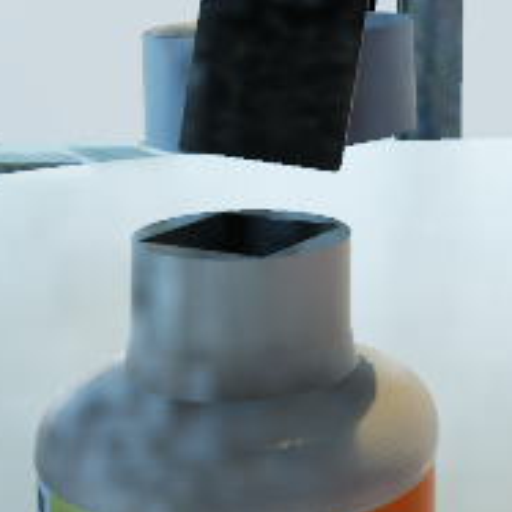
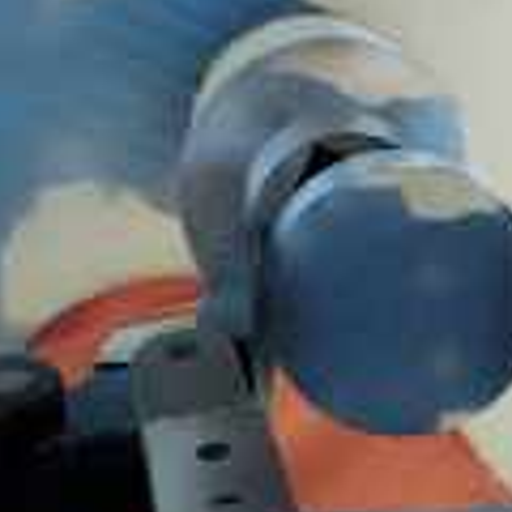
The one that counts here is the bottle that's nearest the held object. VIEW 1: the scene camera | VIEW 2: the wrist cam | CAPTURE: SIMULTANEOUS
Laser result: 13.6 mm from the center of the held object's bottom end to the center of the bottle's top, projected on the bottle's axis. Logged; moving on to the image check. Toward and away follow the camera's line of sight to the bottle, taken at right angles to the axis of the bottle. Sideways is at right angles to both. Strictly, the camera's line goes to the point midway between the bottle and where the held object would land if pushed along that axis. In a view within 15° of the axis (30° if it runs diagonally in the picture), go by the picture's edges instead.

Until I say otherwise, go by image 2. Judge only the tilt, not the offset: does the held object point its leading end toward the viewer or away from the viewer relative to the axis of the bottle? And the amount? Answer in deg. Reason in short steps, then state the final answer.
If it were straight, the held object would be seen about 17° from end-on
It's seen about 15° from end-on
Its rear end leans 17 - 15 = 2° toward the viewer, so its leading end points away from the viewer
Answer: away, 2°
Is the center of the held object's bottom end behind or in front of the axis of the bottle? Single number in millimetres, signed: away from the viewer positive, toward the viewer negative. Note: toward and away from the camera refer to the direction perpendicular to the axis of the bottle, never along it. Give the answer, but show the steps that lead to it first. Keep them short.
Image 2: leading end at (393, 279), bottle at (348, 227)
Image 1: leading end at (282, 130), bottle at (242, 232)
Let g be the gap along the axis, d the offset away from image 2's camera, and s the offset to the right in image 2
s ≈ 3.1 mm
In image 2 it looks 9.7 mm out along the axis: 0.25 g + 0.97 d - 0.03 s = 9.7
In image 1 it looks 14.2 mm out along the axis: 0.97 g + 0.05 d + 0.22 s = 14.2
Solving: g = 13.6 mm, d = 6.6 mm
Answer: 6.6
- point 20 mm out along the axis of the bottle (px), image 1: (243, 90)
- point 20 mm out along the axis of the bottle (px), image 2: (361, 259)
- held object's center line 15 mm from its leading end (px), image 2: (406, 303)
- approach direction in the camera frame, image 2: [-0.13, -0.23, 0.96]
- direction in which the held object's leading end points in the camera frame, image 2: [-0.13, -0.18, 0.97]
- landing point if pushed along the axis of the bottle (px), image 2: (382, 256)
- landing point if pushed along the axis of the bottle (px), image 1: (281, 224)
